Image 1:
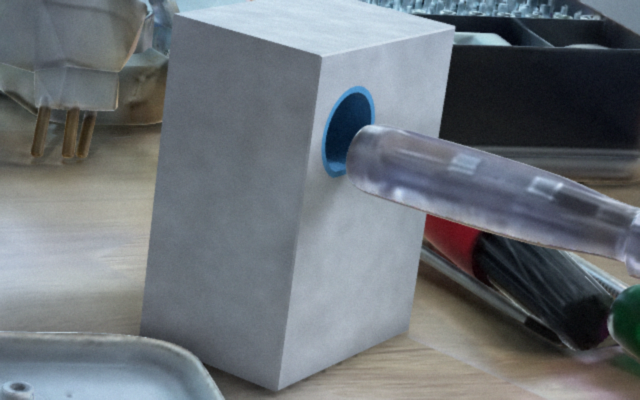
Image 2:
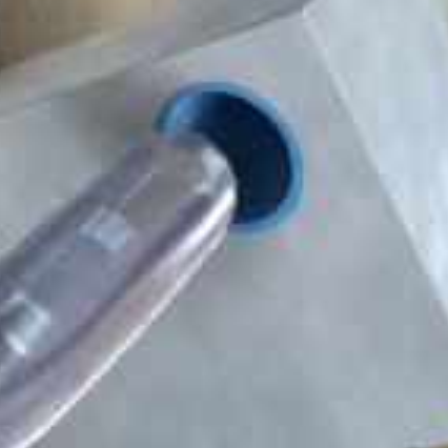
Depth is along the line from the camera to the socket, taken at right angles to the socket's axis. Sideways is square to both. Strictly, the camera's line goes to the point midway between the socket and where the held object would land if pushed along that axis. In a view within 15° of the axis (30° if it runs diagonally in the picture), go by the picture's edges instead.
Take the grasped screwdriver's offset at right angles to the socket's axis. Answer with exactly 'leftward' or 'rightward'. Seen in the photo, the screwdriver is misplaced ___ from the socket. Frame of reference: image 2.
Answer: leftward
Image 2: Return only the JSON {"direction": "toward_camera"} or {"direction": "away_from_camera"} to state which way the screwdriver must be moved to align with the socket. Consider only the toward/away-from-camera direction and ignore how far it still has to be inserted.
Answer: {"direction": "toward_camera"}
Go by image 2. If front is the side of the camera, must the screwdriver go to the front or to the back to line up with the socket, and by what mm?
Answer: To the front, 3.9 mm.
